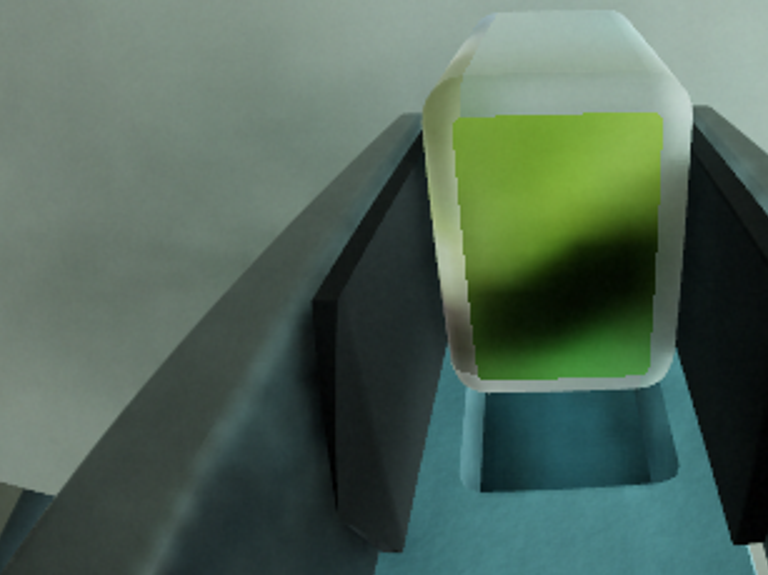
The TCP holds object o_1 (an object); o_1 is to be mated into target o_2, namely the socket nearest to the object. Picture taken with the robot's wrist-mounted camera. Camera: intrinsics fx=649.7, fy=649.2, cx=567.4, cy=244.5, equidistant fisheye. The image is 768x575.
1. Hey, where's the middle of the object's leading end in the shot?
(559,286)
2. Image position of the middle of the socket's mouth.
(561,355)
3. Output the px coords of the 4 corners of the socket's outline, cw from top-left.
(478,267), (629,261), (683,481), (458,492)
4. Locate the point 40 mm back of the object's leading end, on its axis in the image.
(554,56)
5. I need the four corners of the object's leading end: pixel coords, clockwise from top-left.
(492,216), (621,213), (664,393), (463,399)
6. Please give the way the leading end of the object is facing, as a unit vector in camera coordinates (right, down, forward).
[0.02, 0.88, 0.47]
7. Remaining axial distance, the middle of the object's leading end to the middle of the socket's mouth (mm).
17.6 mm
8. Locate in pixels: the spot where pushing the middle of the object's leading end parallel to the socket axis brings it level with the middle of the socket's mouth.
(561,362)
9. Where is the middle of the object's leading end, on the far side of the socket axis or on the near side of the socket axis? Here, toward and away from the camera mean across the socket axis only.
near side
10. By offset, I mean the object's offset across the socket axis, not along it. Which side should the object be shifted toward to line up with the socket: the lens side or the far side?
the far side
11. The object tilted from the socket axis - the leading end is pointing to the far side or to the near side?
near side
